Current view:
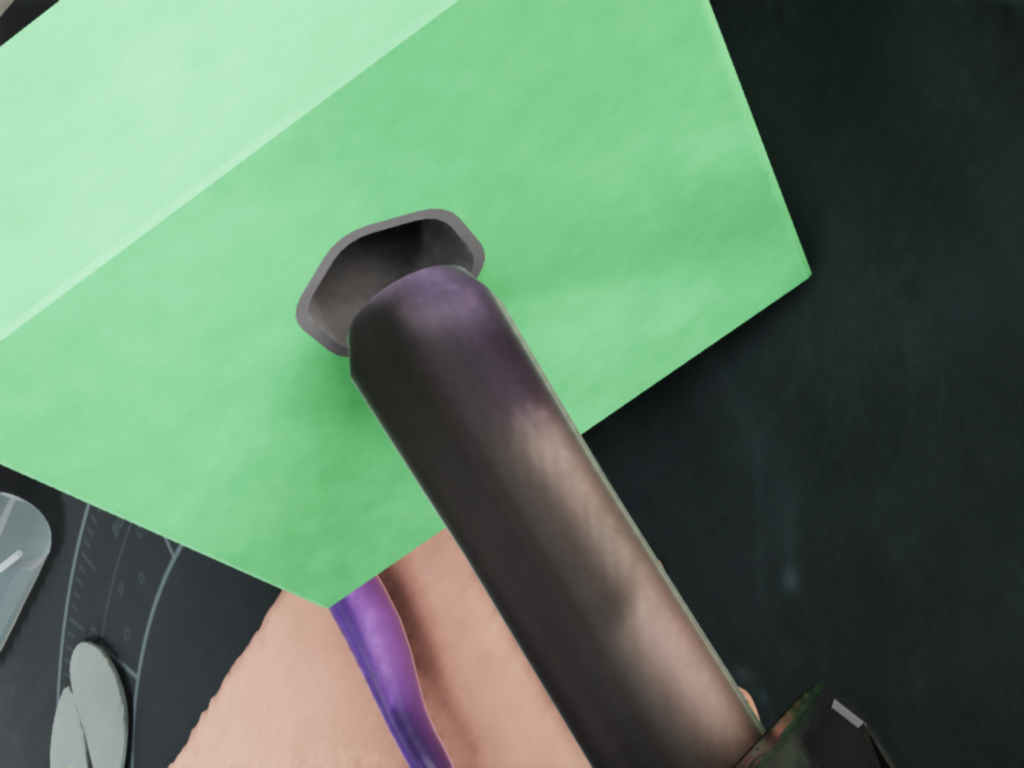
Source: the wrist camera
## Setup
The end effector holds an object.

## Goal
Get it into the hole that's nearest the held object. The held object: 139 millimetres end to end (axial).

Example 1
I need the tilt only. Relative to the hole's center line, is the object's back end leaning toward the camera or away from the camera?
Away

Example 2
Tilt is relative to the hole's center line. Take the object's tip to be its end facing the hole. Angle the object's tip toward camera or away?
away

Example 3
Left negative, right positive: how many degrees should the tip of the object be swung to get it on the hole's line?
2°

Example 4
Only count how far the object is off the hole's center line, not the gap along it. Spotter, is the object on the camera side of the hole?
Yes

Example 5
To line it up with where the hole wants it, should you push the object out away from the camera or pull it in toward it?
Push out
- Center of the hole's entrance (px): (392, 286)
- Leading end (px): (404, 302)
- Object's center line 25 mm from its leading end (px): (513, 478)
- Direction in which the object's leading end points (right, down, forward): [-0.50, -0.78, 0.38]
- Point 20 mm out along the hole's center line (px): (463, 411)
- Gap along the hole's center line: 4.7 mm
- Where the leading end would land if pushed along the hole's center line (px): (388, 273)
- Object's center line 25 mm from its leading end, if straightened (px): (499, 469)
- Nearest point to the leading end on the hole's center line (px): (408, 314)
